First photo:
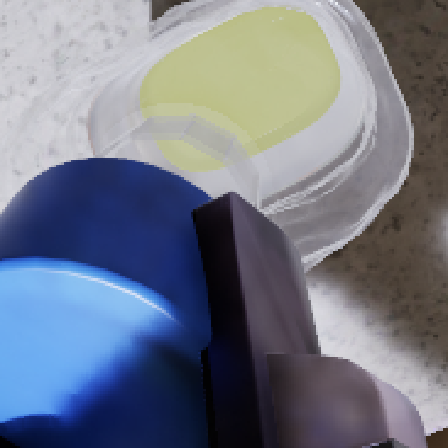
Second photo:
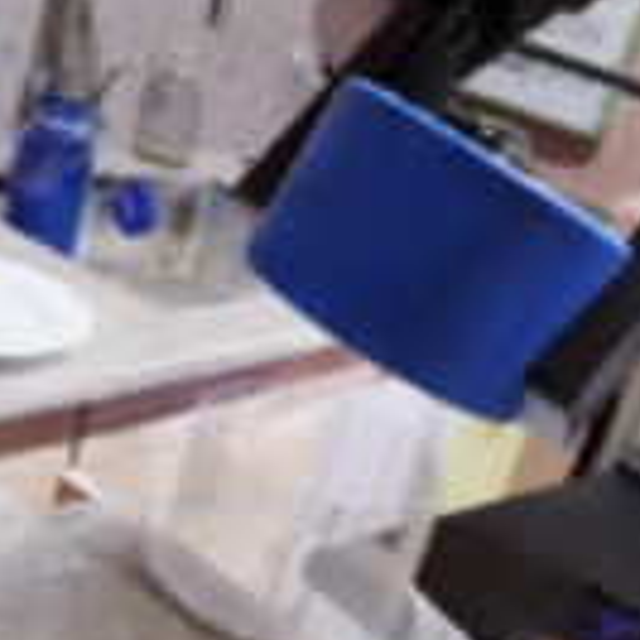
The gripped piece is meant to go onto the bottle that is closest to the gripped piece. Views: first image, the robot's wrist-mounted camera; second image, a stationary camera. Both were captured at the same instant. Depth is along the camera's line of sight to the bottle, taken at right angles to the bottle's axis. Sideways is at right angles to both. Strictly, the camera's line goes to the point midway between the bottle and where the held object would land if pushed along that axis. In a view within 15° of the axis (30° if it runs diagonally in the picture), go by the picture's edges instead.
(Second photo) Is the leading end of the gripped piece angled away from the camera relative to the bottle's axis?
No
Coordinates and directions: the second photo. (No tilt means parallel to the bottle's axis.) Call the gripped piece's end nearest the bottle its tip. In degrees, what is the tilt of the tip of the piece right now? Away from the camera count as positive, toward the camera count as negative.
-8°
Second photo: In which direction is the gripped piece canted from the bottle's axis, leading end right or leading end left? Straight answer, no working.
Left
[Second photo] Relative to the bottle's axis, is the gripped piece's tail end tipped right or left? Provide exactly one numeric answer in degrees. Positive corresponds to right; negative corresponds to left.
+15
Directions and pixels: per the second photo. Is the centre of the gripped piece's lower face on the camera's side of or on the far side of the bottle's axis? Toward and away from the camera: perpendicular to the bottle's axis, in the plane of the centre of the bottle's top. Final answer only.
Camera's side
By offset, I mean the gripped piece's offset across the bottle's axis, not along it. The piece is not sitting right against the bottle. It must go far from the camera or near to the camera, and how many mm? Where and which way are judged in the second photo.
Far from the camera, by 2 mm.
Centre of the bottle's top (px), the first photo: (160, 228)
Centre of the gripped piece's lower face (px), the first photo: (124, 268)
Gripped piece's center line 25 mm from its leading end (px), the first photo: (78, 381)
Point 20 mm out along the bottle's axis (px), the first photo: (139, 267)
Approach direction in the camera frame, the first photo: [0.20, -0.10, 0.97]
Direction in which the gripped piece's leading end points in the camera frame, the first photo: [0.22, -0.38, 0.90]
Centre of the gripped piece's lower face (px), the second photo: (378, 336)
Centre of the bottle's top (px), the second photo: (321, 440)
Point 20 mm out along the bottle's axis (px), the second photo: (363, 307)
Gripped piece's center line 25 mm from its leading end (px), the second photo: (484, 170)
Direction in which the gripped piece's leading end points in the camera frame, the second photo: [-0.52, 0.83, 0.21]
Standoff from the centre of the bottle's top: 17 mm
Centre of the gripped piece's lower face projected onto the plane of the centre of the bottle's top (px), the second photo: (340, 451)
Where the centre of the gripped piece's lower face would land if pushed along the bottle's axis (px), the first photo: (144, 234)
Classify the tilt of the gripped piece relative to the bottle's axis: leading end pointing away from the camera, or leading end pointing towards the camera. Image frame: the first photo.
Towards
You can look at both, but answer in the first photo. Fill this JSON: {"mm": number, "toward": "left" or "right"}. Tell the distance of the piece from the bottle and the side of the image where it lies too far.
{"mm": 2, "toward": "left"}
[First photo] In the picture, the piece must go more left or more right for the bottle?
More right
